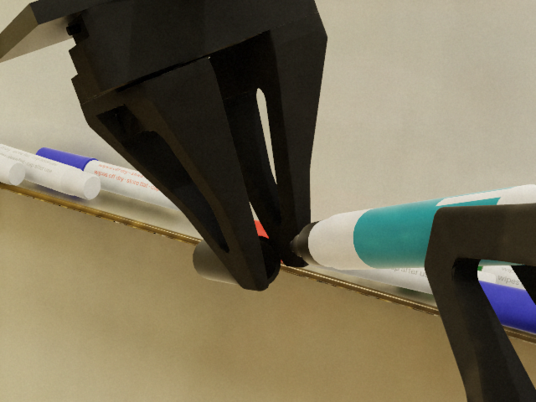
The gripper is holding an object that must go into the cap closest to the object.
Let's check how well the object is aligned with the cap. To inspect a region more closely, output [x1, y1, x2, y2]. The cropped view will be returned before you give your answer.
[220, 190, 370, 340]
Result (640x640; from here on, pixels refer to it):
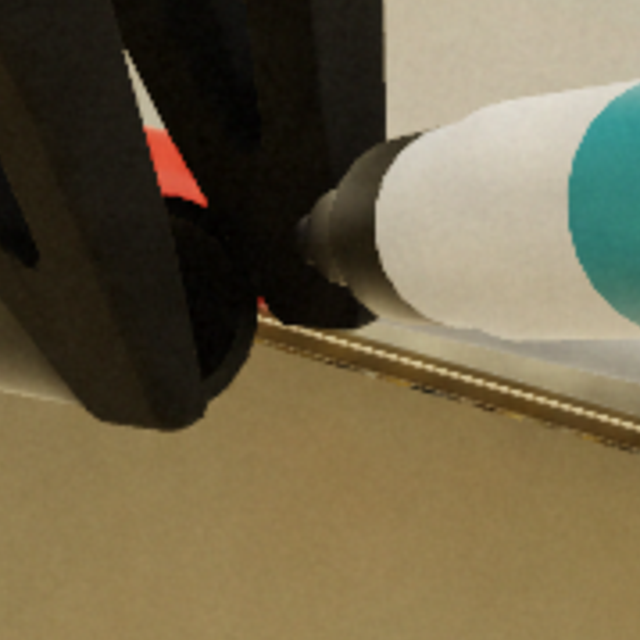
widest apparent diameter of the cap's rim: 183 px
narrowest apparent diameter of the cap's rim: 163 px
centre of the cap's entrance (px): [159, 306]
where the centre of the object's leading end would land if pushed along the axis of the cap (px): [174, 235]
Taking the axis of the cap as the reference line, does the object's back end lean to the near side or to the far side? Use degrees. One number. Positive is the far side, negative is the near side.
-5
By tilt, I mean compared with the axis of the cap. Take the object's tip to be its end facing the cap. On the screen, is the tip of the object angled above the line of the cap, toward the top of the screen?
No
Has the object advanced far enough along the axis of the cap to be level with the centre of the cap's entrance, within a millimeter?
no
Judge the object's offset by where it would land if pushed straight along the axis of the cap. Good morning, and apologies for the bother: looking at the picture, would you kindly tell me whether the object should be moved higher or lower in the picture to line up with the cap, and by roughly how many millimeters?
Lower, by 5.7 mm
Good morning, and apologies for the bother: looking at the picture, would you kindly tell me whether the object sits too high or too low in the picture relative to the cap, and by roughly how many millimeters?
Too high, by 5.7 mm
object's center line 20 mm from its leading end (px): [422, 229]
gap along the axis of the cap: 22.0 mm
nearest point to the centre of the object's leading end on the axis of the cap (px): [290, 317]
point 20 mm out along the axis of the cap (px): [277, 316]
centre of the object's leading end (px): [306, 240]
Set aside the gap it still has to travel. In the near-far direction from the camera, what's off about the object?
It's too far from the camera.
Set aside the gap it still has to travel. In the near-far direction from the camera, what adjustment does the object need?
Move it nearer the camera.
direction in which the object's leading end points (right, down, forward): [-0.38, 0.08, 0.92]
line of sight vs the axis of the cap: 26°
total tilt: 5°
